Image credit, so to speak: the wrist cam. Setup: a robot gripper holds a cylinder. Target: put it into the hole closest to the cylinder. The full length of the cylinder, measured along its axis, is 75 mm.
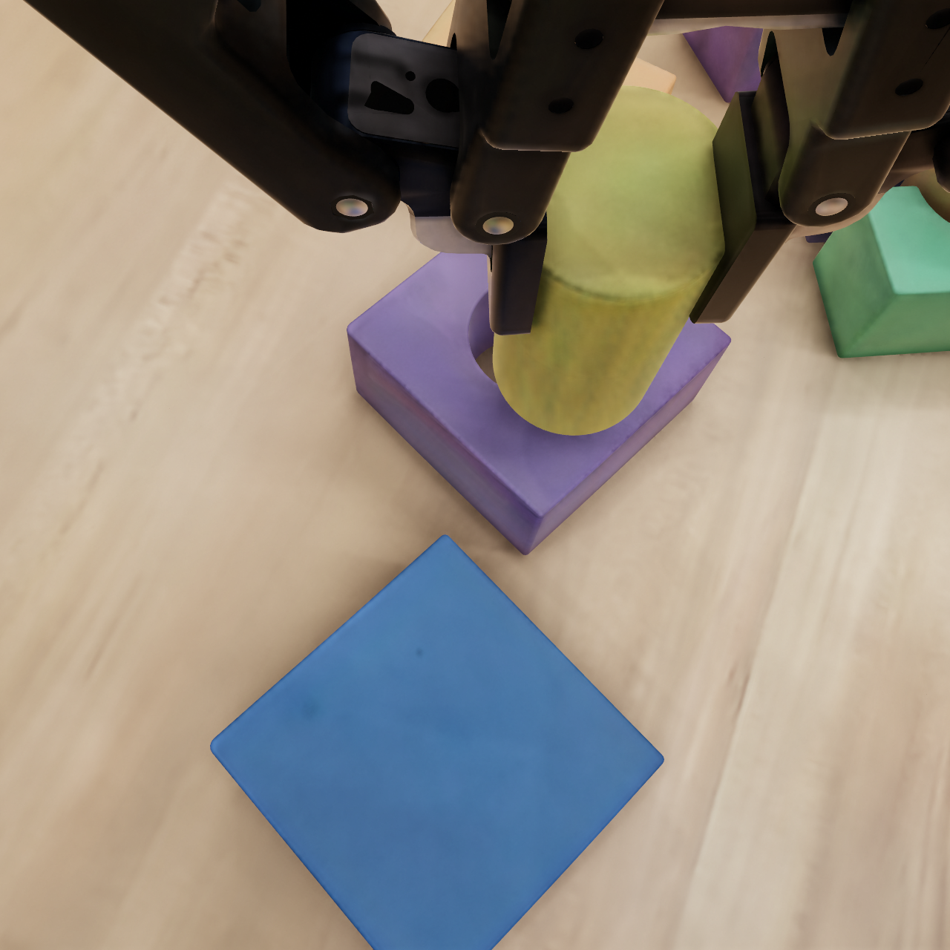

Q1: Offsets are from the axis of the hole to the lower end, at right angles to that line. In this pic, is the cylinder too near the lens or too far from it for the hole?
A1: Too near
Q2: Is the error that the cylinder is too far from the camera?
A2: No
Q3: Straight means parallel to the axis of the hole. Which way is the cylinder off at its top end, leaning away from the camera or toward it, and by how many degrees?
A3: Toward the camera, 8°
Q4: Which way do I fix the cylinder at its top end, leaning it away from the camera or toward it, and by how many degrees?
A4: Away from the camera, 8°
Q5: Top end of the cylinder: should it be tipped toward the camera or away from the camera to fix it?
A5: away
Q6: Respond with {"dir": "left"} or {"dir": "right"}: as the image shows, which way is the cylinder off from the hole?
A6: {"dir": "right"}
